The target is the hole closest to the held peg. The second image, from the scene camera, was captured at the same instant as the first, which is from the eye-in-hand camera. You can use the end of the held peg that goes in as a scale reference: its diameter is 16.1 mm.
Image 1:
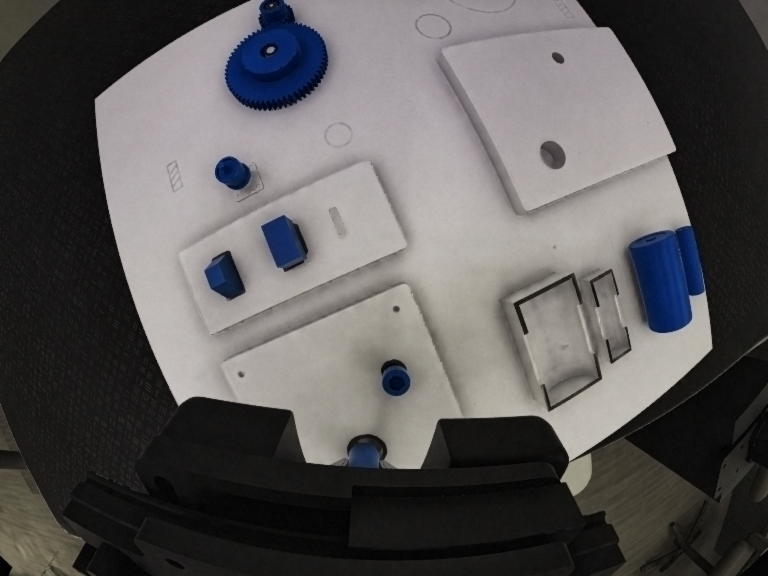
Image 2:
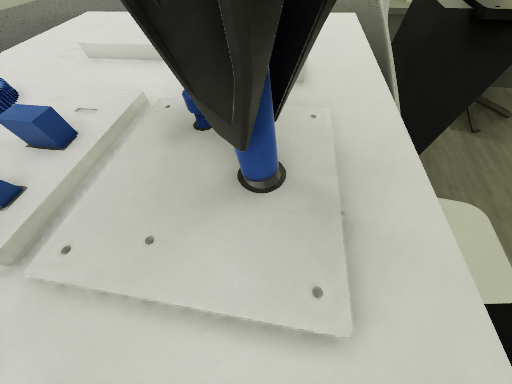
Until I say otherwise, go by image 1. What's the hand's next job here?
Swing the held peg's tail end 10 degrees away from the viewer, pivoting on its leading end. Shift the held peg 1.6 mm to the right. Then push it straight in.
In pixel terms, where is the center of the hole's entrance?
(367, 451)
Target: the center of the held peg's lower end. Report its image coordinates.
(364, 455)
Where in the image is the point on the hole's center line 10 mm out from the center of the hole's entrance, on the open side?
(366, 460)
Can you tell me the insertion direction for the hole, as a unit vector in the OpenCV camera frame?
[-0.03, -0.05, 1.00]
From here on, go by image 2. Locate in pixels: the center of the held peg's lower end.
(260, 168)
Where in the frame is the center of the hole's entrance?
(261, 173)
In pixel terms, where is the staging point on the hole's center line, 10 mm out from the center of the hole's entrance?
(261, 157)
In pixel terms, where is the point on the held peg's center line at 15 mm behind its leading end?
(253, 139)
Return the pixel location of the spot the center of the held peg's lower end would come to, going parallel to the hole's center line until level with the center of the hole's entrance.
(260, 175)
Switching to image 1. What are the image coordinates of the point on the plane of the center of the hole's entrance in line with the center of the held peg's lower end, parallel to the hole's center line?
(364, 451)
